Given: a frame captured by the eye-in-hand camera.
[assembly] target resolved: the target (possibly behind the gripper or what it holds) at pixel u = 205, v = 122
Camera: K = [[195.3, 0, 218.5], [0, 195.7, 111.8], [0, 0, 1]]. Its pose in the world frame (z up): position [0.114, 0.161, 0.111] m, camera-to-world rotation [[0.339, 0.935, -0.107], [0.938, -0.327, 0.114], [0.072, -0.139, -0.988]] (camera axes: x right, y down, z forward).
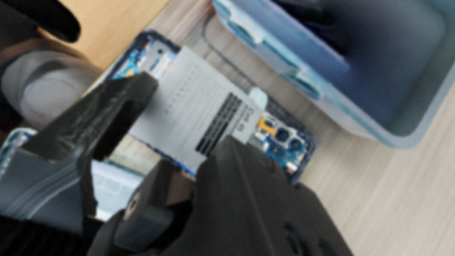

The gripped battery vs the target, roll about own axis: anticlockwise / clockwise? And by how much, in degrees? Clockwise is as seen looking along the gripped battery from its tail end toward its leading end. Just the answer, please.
1 degree anticlockwise

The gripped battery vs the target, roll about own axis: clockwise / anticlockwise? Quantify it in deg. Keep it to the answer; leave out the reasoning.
1 degree anticlockwise

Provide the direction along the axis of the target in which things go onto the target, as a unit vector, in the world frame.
[0.00, 0.00, -1.00]

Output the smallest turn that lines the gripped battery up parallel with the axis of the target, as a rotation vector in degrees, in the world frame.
[14, -16, 0]

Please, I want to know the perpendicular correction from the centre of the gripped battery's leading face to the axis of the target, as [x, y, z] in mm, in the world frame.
[0.4, 0.5, 0.0]

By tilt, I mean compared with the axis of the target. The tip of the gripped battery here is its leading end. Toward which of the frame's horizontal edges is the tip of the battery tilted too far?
Toward the top edge

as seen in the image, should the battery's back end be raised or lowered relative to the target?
it should be raised.

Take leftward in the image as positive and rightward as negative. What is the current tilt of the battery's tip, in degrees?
19°

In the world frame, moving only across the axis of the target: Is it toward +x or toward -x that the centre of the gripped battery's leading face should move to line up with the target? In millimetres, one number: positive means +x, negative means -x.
0.4

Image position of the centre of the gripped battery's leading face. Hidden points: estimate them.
(204, 119)

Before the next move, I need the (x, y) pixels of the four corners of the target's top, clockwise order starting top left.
(146, 24), (321, 139), (270, 230), (82, 103)

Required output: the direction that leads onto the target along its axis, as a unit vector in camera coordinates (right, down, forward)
[-0.07, 0.14, 0.99]

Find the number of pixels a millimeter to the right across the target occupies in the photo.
1.4

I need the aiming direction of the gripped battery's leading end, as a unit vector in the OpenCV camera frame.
[-0.39, -0.04, 0.92]

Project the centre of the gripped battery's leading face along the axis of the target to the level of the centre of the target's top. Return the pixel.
(204, 122)

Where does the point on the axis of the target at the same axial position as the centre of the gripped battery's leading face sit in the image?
(205, 120)

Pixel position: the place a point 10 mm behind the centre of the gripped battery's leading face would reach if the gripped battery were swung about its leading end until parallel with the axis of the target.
(204, 117)
